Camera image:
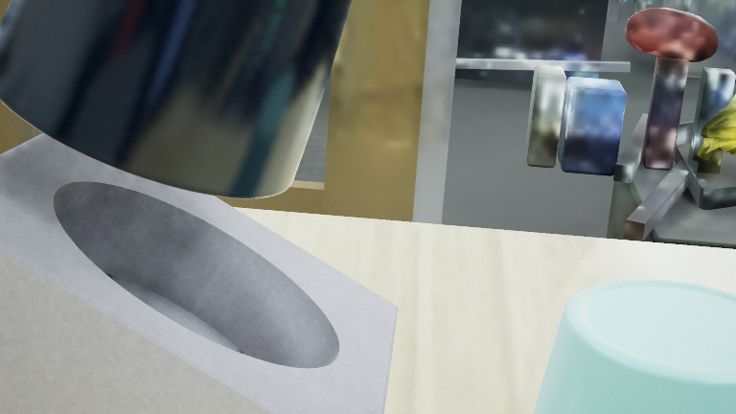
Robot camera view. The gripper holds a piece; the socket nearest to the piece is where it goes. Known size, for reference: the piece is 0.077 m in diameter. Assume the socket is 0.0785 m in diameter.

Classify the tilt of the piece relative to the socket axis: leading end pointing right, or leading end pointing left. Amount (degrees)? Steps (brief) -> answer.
Leading end at (142,122)
20 mm back along its center line: (171,45)
If it were straight, that would be at (183,50)
The difference has a component of 12.0 px left
At about 4.33 px/mm, that's 12.0 / 4.33 = 2.8 mm
Its rear end leans asin(2.8 / 20) = 8° that way, so its leading end points right
So: 8 deg right
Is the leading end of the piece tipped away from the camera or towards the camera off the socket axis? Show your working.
Leading end at (142,122)
20 mm back along its center line: (171,45)
If it were straight, that would be at (183,50)
The difference has a component of 1.1 px towards the camera
At about 0.8 px/mm, that's 1.1 / 0.8 = 1.4 mm
Its rear end leans asin(1.4 / 20) = 4° that way, so its leading end points away from the camera
So: Away
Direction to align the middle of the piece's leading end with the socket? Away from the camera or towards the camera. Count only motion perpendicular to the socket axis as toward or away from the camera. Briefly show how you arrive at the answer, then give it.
Leading end at (142,122), socket at (201,270)
Gap along the axis ≈ 24.3 mm
Pushed straight in, it lands at (94,206)
Its miss has a component of 2.9 px away from the camera
Scale that way ≈ 1.29 px/mm
Offset = 2.9 / 1.29 = 2.2 mm
So: Towards
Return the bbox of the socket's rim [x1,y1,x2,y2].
[53, 182, 339, 367]
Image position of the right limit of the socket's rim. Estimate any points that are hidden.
(339,349)
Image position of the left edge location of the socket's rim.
(57,189)
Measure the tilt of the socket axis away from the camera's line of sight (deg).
72
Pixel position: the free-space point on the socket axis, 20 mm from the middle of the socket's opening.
(241,202)
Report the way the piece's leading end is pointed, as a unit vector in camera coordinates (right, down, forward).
[-0.39, 0.87, 0.29]
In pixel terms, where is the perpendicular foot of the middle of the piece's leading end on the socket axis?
(250,187)
